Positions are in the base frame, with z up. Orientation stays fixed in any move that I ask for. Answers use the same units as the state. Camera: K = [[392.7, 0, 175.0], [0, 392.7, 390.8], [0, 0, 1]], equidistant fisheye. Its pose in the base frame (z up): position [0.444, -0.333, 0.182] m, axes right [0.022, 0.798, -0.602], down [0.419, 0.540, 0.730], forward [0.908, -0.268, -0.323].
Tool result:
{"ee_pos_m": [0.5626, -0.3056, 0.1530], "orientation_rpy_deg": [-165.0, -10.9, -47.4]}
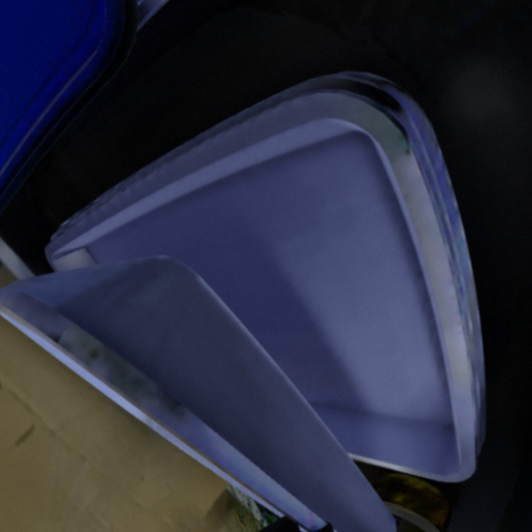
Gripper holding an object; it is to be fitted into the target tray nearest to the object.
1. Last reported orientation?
[-165.0, -10.9, -47.4]
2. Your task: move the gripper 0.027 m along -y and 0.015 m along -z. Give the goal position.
[0.5626, -0.3326, 0.1380]
